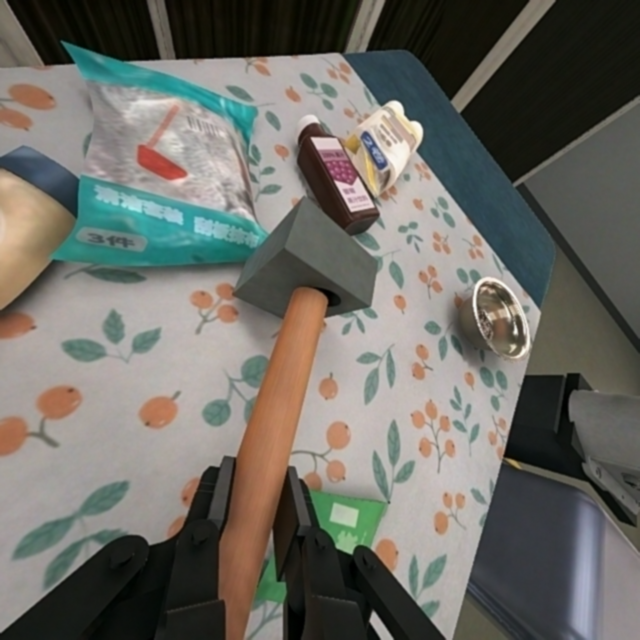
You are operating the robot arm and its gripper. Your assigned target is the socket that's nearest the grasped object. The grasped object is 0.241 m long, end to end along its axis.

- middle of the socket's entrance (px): (322, 297)
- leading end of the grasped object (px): (311, 296)
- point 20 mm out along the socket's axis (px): (316, 322)
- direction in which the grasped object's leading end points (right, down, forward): [0.23, -0.89, 0.39]
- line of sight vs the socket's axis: 63.0 degrees
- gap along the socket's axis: 1.9 mm
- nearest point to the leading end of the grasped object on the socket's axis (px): (322, 299)
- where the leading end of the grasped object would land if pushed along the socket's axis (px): (311, 294)
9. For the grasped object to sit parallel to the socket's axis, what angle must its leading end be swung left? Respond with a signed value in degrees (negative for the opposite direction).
+0.5
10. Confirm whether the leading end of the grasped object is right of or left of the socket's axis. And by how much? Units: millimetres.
8.5 mm left
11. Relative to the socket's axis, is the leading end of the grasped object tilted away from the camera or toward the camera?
away
